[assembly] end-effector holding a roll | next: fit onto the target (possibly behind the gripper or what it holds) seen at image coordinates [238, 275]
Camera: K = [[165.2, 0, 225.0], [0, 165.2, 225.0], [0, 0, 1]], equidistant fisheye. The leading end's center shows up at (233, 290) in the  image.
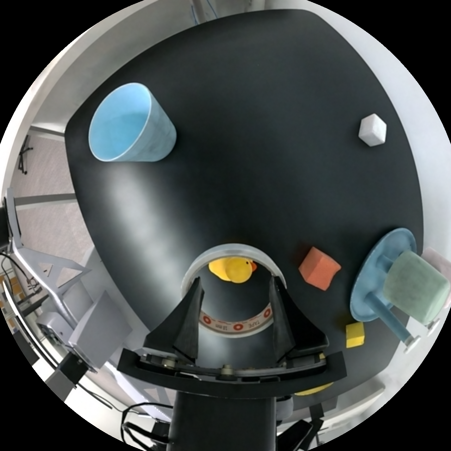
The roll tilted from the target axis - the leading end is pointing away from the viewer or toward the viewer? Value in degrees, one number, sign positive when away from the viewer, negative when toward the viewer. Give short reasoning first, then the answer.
If it were straight, the roll would be seen about 34° from end-on
It's seen about 29° from end-on
Its back end leans 34 - 29 = 5° toward the viewer, so its leading end points away from the viewer
Answer: 5

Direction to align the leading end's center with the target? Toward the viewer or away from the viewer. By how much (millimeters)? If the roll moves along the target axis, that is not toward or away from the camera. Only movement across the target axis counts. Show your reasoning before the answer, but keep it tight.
Leading end at (233, 290), target at (238, 275)
Gap along the axis ≈ 17.5 mm
Pushed straight on, it lands at (234, 280)
Its miss has a component of 5.4 px away from the viewer
Scale that way ≈ 0.85 px/mm
Offset = 5.4 / 0.85 = 6.4 mm
Answer: Toward, 6.4 mm

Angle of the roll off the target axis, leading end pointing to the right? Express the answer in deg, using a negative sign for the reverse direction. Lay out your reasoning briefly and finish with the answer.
Leading end at (233, 290)
10 mm back along its center line: (233, 296)
If it were straight, that would be at (232, 296)
The difference has a component of 0.9 px to the right
At about 1.16 px/mm, that's 0.9 / 1.16 = 0.8 mm
Its back end leans asin(0.8 / 10) = 5° that way, so its leading end points to the left
Answer: -5

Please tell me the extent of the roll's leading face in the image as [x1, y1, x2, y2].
[185, 243, 280, 326]

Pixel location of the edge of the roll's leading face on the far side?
(230, 326)

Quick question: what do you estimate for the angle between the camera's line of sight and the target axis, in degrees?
29°

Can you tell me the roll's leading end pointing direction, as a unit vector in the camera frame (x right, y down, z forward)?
[0.02, -0.12, 0.99]

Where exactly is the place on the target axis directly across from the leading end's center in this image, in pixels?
(237, 285)
